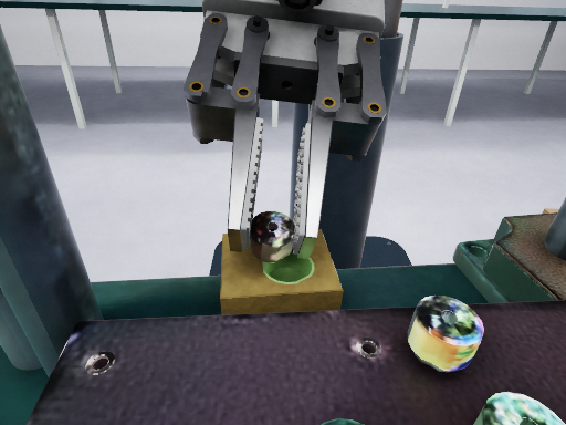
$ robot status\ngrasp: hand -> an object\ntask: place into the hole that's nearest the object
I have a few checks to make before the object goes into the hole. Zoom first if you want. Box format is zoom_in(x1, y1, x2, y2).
zoom_in(200, 160, 340, 300)
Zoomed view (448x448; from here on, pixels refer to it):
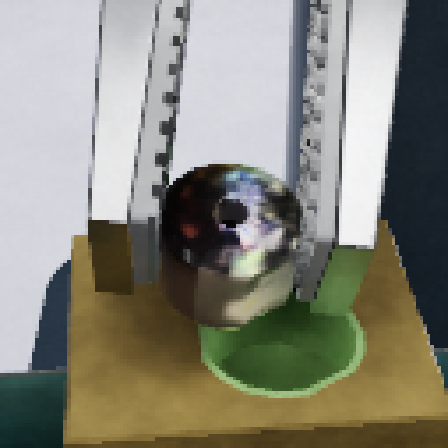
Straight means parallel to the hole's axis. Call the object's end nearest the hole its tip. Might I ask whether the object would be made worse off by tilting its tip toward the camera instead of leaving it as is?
No
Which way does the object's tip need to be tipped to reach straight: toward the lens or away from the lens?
Toward the lens, by 16°.
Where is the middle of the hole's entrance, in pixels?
(280, 337)
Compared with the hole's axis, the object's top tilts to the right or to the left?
right
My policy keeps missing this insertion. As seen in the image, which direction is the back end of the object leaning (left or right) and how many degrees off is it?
Right, 4 degrees
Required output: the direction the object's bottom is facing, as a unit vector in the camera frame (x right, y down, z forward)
[-0.10, 0.66, 0.74]
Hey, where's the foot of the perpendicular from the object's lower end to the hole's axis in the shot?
(281, 314)
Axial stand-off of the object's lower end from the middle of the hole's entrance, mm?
4.0 mm
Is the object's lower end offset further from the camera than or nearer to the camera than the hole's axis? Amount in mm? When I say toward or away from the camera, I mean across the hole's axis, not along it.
5.0 mm further
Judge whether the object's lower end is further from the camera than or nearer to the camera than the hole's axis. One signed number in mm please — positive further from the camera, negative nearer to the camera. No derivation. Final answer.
5.0
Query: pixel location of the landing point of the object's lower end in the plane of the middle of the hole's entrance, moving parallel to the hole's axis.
(222, 311)
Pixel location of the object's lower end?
(222, 289)
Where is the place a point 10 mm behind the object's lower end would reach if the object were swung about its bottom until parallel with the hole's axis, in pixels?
(223, 230)
